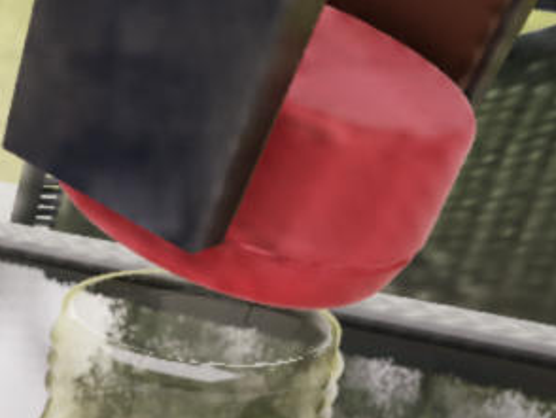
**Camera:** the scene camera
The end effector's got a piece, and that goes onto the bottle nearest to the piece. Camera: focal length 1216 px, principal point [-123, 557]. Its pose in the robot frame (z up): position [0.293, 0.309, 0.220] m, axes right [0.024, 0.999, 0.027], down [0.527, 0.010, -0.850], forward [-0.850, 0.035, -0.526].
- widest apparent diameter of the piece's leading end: 364 px
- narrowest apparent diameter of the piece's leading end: 145 px
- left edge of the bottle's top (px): [61, 297]
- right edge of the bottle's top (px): [343, 330]
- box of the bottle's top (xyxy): [61, 269, 341, 367]
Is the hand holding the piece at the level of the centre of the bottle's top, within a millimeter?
no
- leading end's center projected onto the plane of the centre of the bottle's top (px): [196, 312]
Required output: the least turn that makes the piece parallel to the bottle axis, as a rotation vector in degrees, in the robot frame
[13, -12, 0]
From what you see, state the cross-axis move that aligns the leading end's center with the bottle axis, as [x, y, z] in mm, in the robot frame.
[0.2, 0.2, 0.0]
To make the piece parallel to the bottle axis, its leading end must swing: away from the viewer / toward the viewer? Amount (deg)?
toward, 8°
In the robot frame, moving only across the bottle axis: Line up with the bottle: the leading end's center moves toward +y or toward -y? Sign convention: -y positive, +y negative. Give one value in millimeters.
-0.2
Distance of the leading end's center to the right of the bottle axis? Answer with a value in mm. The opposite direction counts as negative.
-0.3
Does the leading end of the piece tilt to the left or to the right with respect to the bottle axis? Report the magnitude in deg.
left, 16°
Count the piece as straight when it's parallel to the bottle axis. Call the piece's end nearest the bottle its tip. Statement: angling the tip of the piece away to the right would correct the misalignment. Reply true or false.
true
